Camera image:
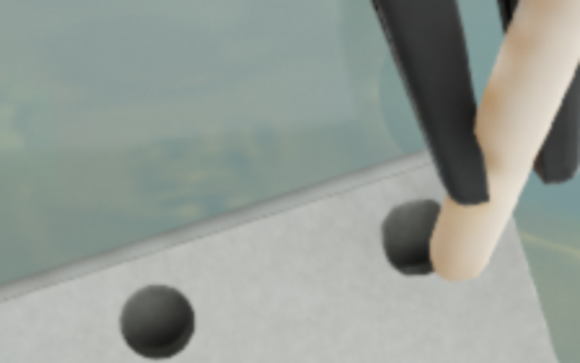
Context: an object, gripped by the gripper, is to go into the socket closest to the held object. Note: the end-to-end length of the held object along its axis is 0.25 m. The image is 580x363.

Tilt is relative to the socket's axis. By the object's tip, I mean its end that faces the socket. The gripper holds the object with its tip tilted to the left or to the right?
The tip is tilted to the right.

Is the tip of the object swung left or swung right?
It's swung right.

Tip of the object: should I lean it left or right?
Left.

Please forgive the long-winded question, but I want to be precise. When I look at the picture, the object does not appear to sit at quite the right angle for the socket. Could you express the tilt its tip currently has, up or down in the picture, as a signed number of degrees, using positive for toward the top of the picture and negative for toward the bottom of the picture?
-9.2°

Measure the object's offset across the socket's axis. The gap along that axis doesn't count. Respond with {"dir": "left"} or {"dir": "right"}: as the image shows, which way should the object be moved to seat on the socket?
{"dir": "left"}

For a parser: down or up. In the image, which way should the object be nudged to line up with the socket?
up

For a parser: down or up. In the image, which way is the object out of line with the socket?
down

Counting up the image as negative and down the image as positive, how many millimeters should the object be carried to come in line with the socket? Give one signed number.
-0.8 mm
